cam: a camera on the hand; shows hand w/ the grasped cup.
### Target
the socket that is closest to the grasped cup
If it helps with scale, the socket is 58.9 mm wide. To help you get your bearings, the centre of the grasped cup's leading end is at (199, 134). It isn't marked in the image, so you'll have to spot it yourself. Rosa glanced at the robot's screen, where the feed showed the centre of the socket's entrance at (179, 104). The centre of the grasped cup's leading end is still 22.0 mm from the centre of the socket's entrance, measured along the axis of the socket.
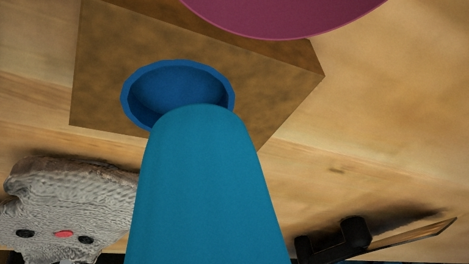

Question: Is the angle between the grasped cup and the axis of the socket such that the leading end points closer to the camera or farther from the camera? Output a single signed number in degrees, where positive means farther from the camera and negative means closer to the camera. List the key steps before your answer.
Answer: Leading end at (199, 134)
50 mm back along its center line: (204, 215)
If it were straight, that would be at (203, 220)
The difference has a component of 3.8 px closer to the camera
At about 0.84 px/mm, that's 3.8 / 0.84 = 4.5 mm
Its back end leans asin(4.5 / 50) = 5° that way, so its leading end points farther from the camera
So: 5
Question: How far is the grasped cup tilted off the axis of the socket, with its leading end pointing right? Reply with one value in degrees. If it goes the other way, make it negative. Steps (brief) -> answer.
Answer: Leading end at (199, 134)
50 mm back along its center line: (204, 215)
If it were straight, that would be at (203, 220)
The difference has a component of 0.7 px right
At about 2.18 px/mm, that's 0.7 / 2.18 = 0.3 mm
Its back end leans asin(0.3 / 50) = 0° that way
So: 0
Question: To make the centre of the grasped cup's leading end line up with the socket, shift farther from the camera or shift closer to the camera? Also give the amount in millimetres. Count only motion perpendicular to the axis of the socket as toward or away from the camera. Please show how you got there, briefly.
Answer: Leading end at (199, 134), socket at (179, 104)
Gap along the axis ≈ 22.0 mm
Pushed straight in, it lands at (197, 106)
Its miss has a component of 2.6 px farther from the camera
Scale that way ≈ 1.13 px/mm
Offset = 2.6 / 1.13 = 2.3 mm
So: 2.3 mm closer
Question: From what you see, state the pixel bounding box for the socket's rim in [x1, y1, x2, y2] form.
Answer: [127, 65, 228, 133]
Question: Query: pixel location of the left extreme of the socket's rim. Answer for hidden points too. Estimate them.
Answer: (127, 105)
